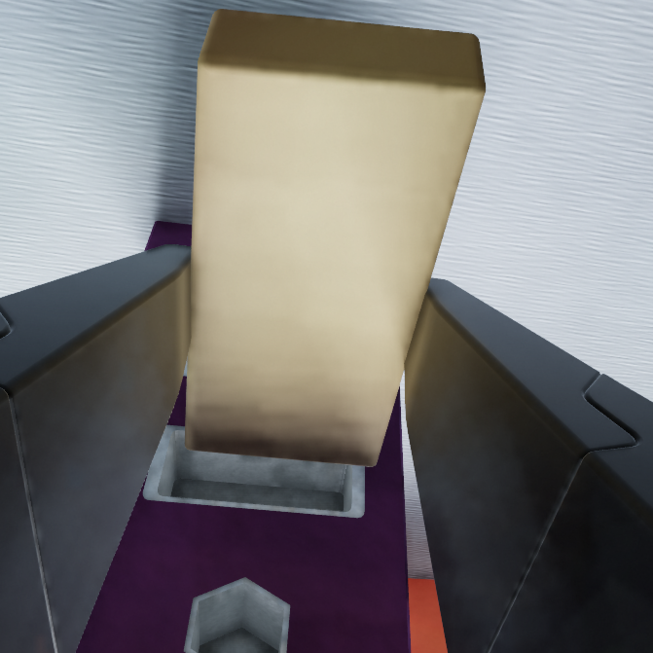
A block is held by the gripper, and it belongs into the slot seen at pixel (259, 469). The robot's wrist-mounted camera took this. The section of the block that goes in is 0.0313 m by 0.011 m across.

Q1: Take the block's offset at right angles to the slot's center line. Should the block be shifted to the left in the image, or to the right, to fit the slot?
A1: It should be shifted to the left.
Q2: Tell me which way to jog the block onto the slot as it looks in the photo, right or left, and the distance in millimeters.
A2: Left, 4 millimeters
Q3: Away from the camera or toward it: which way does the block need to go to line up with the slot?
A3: away
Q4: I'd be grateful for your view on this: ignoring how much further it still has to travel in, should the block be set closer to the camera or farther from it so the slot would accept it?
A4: farther
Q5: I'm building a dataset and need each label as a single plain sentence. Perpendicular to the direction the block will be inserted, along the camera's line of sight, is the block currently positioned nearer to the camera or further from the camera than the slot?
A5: It is positioned nearer to the camera.
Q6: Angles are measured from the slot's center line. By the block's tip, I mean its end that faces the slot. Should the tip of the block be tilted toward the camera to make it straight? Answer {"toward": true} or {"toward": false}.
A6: {"toward": true}
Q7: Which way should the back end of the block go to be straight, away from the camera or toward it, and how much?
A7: Away from the camera, 7 degrees.
